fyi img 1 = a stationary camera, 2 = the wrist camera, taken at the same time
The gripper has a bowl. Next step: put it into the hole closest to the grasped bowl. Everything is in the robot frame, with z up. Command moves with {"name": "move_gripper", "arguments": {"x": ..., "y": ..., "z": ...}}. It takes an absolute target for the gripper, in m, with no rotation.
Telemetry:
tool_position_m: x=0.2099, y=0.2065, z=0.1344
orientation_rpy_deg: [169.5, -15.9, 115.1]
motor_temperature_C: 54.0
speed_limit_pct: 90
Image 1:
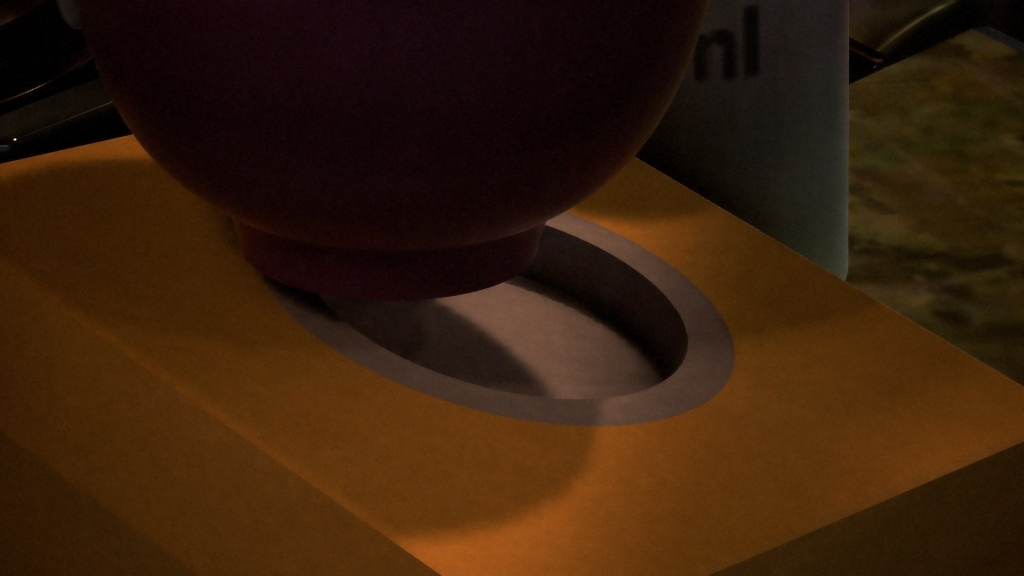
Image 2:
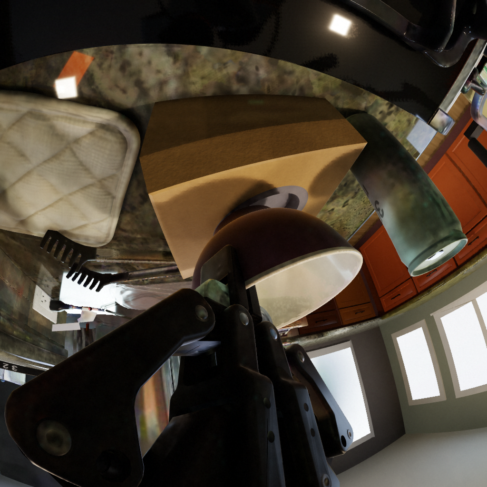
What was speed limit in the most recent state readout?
90%
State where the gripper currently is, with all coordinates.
x=0.2099, y=0.2065, z=0.1344
